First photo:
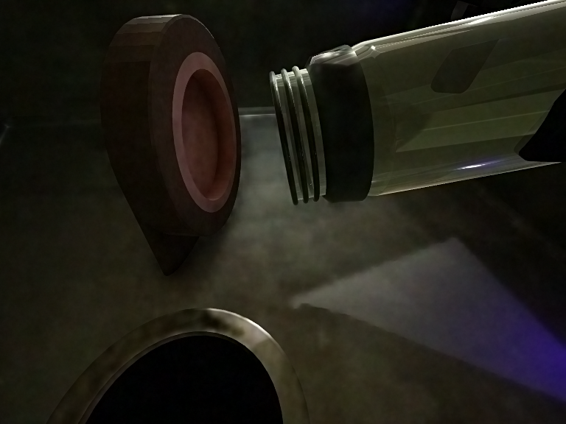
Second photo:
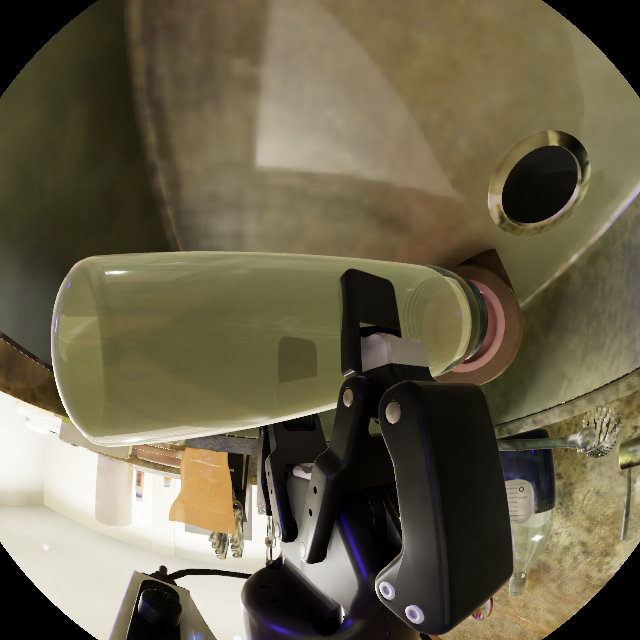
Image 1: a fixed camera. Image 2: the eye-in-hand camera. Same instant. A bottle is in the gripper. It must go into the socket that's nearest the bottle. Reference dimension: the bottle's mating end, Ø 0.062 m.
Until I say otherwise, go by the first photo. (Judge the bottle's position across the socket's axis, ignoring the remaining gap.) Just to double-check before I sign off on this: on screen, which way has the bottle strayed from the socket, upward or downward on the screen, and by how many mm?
Downward, 2 mm

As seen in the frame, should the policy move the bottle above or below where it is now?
Above

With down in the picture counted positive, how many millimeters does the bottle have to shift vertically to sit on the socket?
-2 mm

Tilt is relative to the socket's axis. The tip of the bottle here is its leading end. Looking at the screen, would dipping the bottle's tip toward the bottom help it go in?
No

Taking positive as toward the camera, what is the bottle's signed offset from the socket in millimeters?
+6 mm

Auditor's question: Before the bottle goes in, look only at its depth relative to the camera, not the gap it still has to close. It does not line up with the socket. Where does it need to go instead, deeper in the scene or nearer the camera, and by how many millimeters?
Deeper in the scene, 6 mm

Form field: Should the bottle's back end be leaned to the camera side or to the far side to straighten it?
The back end should be leaned 6° to the camera side.

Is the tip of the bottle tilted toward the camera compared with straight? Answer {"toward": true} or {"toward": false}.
{"toward": true}
